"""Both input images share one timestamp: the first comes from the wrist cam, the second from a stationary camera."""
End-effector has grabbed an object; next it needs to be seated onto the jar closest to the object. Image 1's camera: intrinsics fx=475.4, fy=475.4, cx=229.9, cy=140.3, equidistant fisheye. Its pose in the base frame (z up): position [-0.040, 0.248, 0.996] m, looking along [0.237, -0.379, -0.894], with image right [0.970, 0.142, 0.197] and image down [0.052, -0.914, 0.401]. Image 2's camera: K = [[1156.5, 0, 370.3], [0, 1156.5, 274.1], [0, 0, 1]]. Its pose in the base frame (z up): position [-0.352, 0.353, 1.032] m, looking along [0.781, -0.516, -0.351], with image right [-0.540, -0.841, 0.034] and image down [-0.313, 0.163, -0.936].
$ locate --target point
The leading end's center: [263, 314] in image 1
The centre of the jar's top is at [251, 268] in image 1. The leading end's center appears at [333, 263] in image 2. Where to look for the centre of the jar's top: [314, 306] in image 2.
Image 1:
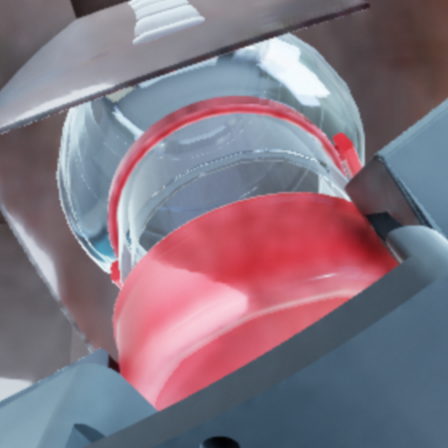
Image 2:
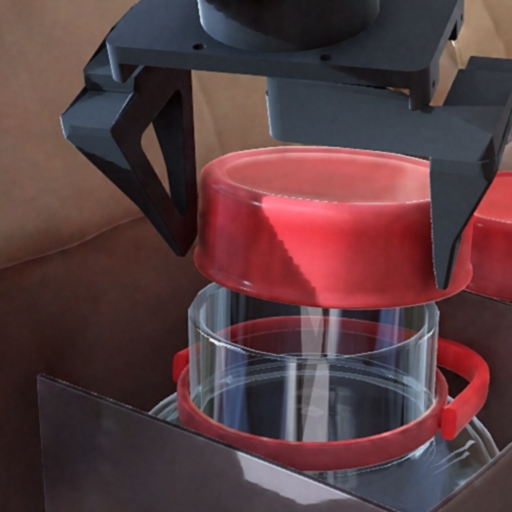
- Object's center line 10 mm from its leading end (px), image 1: [271, 334]
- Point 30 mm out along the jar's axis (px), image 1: [271, 323]
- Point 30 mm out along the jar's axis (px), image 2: [316, 234]
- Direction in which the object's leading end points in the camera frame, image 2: [-0.07, 0.95, 0.30]
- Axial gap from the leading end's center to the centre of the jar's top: 15 mm
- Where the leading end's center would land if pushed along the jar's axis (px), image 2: [332, 299]
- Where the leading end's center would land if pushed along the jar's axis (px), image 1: [254, 288]

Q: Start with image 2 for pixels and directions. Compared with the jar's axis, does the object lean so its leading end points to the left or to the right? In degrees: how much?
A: 2° left

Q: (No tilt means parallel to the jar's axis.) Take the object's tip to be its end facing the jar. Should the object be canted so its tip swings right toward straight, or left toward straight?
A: Right

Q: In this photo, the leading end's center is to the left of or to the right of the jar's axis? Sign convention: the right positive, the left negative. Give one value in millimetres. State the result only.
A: +7

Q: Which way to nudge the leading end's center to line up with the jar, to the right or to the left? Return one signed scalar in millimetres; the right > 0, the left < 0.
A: -7

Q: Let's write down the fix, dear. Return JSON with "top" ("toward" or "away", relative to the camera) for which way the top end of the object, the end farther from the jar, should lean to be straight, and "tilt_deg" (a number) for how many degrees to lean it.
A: {"top": "toward", "tilt_deg": 3}

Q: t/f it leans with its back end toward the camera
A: false

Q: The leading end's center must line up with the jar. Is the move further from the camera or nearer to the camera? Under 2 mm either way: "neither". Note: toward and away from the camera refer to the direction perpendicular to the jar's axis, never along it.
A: Nearer

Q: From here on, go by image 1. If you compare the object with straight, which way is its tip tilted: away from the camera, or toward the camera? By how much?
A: Toward the camera, 4 degrees
